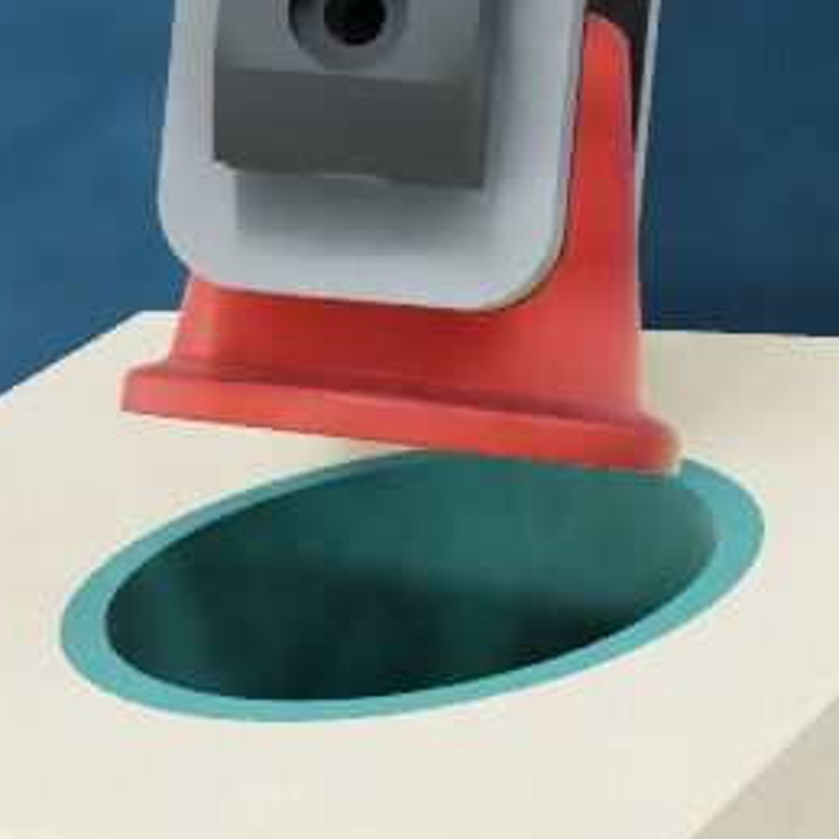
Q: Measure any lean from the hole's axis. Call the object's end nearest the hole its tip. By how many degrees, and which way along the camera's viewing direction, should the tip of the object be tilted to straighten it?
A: 19° away from the camera

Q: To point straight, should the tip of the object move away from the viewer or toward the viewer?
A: away

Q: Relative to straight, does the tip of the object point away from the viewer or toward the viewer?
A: toward

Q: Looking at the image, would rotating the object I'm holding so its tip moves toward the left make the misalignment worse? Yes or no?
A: Yes

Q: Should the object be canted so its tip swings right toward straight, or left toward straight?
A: Right

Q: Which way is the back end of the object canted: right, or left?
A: It's canted right.
